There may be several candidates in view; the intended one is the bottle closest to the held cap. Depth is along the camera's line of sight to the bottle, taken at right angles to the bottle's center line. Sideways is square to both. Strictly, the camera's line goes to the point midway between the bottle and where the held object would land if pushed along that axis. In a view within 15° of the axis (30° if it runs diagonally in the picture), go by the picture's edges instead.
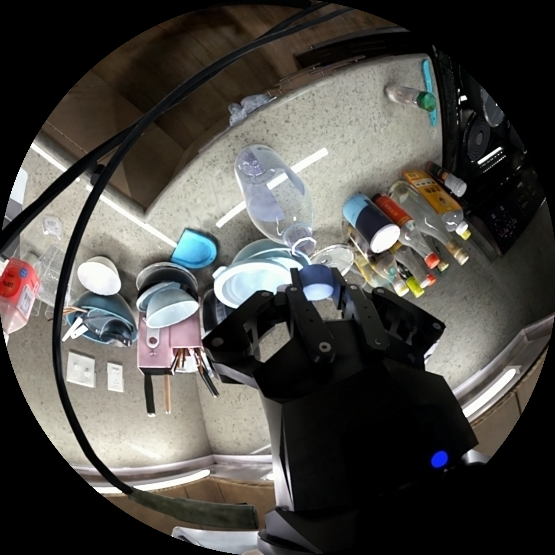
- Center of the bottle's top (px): (304, 247)
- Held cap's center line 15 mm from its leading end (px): (315, 289)
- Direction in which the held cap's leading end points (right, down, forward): [0.00, -0.83, 0.56]
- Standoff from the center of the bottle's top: 26 mm
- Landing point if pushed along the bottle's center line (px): (303, 253)
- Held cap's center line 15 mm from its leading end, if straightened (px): (320, 287)
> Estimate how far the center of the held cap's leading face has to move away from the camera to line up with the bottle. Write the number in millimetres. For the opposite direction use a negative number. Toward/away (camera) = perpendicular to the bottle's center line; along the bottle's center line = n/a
-8
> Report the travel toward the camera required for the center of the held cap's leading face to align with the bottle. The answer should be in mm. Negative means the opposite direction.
8
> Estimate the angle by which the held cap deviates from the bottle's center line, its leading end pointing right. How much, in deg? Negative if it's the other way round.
16
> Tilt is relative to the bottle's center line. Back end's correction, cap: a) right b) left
a
